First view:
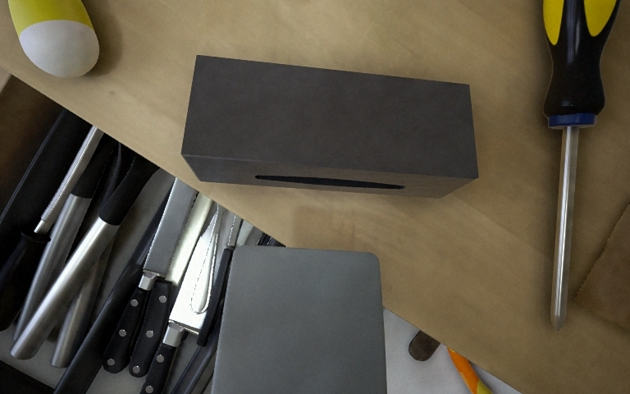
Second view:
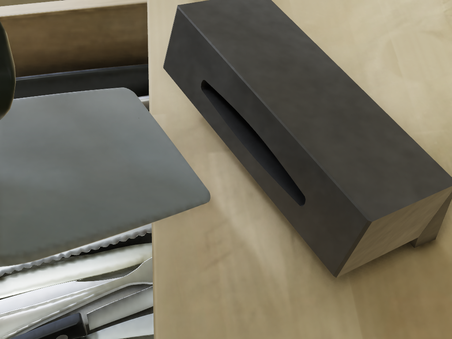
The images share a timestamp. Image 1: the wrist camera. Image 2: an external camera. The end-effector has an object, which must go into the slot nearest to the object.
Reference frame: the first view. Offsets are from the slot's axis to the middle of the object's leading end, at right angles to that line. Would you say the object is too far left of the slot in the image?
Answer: Yes
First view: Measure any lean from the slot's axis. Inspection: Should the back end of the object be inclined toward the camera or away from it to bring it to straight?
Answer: The back end should be inclined 4° away from the camera.
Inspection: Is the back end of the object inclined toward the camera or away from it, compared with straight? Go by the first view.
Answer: The back end is inclined 4° toward the camera.
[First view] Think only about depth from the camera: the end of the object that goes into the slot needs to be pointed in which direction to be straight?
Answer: Toward the camera
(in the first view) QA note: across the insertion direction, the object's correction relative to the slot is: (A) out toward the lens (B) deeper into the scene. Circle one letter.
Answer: B
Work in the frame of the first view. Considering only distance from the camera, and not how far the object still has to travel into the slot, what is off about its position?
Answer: It is too close to the camera
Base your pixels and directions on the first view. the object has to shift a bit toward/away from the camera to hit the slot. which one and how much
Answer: away, 2.0 mm
